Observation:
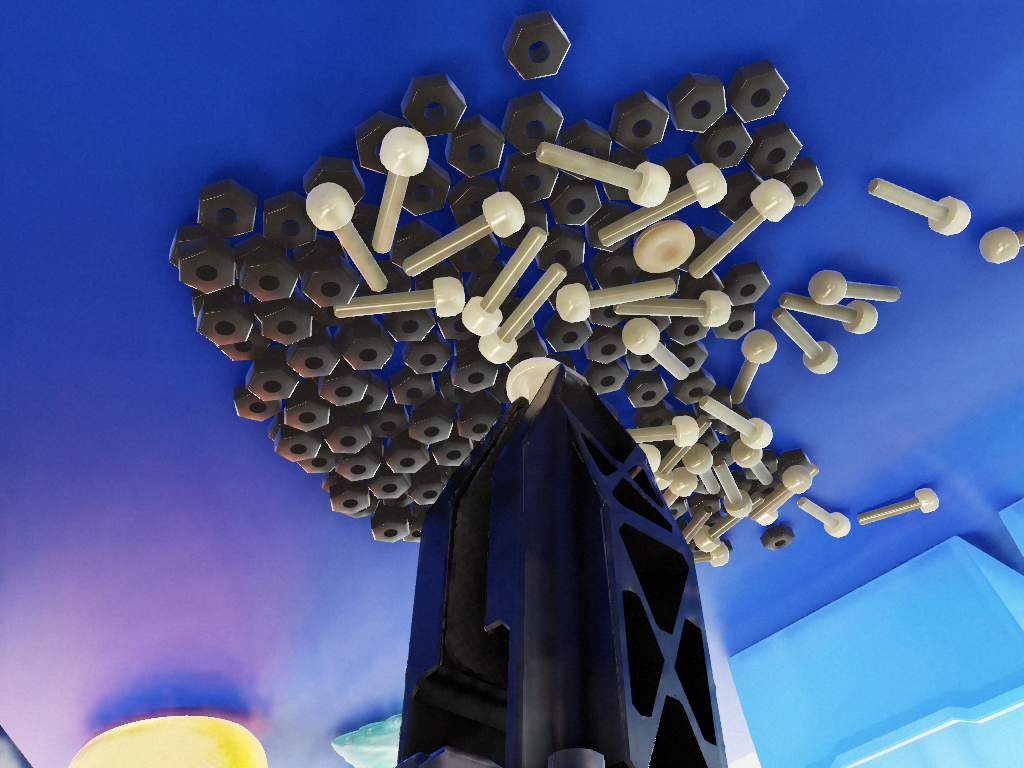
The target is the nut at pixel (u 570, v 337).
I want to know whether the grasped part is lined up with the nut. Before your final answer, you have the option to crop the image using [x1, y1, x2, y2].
[460, 290, 650, 480]
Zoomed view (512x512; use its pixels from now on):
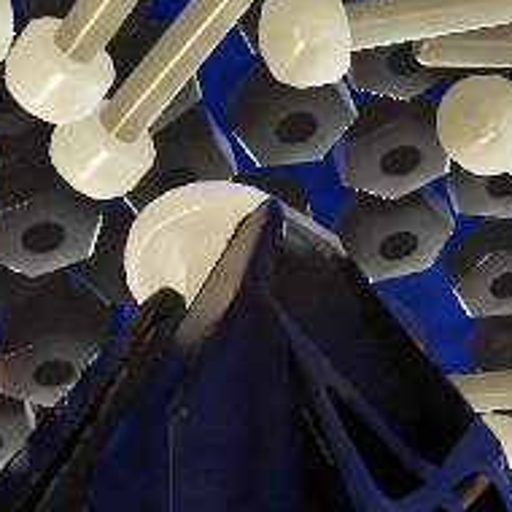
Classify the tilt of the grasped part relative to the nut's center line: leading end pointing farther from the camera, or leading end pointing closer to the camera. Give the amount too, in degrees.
farther, 12 deg
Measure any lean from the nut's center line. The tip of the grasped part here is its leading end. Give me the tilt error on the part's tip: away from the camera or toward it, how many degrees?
Away from the camera, 12°
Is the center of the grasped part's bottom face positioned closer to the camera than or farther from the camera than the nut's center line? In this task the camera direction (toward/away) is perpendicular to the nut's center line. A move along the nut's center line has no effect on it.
farther
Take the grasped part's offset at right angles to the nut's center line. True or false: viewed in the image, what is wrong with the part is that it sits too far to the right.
False
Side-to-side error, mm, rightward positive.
-7.3 mm
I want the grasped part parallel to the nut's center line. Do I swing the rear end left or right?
right
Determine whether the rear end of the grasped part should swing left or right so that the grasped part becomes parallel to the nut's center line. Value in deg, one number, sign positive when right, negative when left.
10
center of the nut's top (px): (296,128)
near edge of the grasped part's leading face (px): (196,182)
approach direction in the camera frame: [-0.19, -0.73, 0.65]
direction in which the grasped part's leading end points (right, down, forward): [0.04, -0.64, 0.77]
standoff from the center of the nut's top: 7.2 mm
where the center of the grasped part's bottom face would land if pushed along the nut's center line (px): (193,172)
